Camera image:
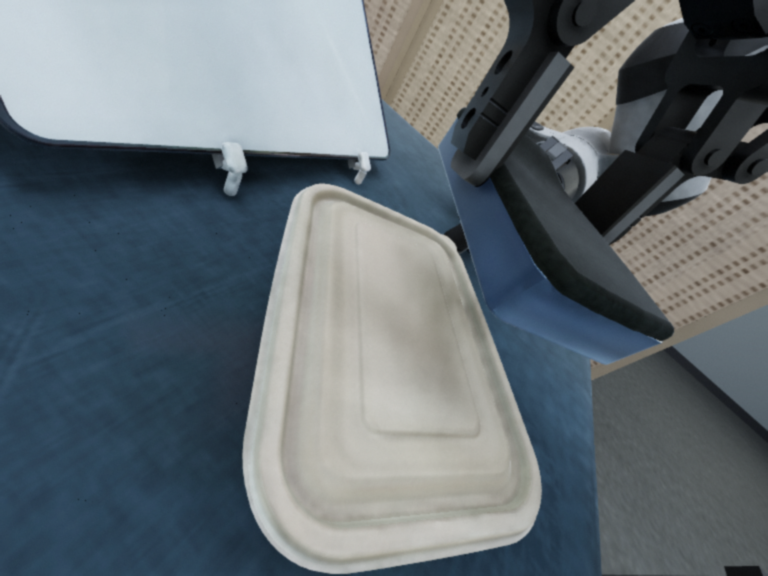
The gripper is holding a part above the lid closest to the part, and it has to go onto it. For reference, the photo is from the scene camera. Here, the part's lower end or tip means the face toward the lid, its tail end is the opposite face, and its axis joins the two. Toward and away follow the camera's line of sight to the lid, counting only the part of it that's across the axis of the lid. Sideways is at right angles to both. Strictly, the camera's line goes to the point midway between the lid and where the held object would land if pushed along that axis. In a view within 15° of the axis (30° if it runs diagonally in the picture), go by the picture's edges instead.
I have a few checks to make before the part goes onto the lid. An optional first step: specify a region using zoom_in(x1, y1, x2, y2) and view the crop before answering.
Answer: zoom_in(220, 40, 670, 490)
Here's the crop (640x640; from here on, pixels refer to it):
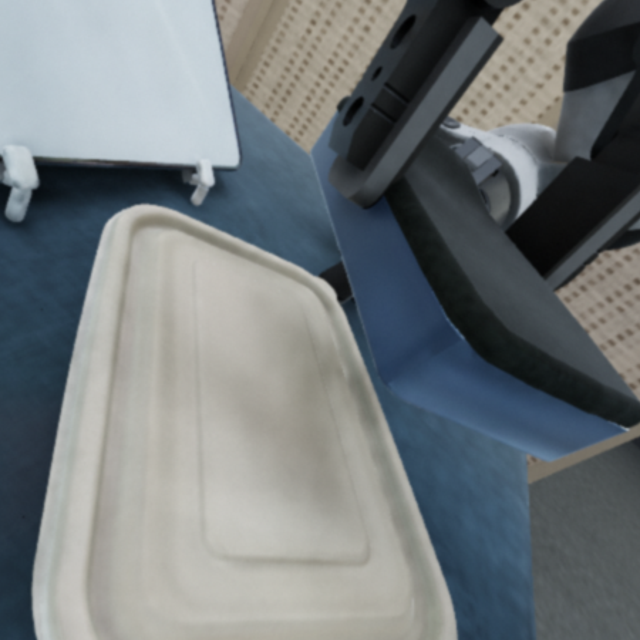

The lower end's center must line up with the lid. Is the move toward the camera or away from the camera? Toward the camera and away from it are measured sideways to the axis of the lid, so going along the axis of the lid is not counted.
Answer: Toward

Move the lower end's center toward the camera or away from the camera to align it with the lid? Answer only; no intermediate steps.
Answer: Toward

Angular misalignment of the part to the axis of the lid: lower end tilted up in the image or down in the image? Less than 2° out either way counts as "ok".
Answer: ok

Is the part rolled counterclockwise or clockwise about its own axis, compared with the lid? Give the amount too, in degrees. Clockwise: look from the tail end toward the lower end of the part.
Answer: Clockwise, 5°
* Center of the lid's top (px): [270, 382]
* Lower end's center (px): [403, 272]
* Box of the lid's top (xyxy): [192, 252, 381, 567]
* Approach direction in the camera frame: [-0.50, 0.60, 0.63]
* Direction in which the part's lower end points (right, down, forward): [-0.51, 0.59, 0.63]
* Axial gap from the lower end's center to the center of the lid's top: 54.2 mm
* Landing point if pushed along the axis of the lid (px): [292, 379]
